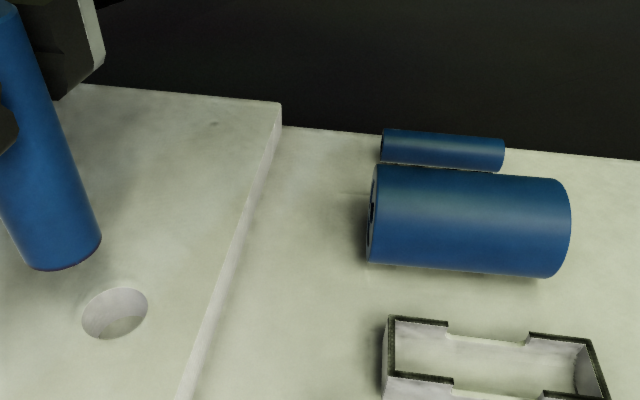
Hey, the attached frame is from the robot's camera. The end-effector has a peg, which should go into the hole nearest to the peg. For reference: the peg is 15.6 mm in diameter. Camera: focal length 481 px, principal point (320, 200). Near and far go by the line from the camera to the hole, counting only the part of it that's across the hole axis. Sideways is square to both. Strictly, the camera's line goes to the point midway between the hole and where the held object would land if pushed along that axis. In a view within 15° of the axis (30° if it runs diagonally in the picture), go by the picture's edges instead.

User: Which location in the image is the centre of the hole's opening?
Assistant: (115, 311)
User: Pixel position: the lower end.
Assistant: (63, 245)
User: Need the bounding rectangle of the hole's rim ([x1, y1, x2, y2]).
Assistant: [81, 287, 147, 338]
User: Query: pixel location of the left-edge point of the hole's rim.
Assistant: (82, 326)
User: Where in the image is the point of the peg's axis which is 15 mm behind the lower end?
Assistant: (39, 191)
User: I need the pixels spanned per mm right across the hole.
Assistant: 4.1
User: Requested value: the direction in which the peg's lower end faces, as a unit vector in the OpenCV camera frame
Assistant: [-0.02, 0.77, 0.64]
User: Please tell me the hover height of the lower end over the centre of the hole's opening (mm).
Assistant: 33
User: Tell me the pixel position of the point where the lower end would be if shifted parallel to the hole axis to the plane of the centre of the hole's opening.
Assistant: (103, 333)
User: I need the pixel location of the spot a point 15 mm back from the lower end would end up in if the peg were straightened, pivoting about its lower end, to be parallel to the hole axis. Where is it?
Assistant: (39, 192)
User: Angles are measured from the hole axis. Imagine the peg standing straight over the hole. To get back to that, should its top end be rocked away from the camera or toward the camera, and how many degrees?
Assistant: Toward the camera, 2 degrees.
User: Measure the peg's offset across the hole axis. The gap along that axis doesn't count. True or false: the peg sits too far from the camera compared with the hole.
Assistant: False
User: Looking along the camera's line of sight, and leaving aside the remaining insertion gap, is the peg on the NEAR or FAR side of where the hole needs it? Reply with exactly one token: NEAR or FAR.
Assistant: NEAR
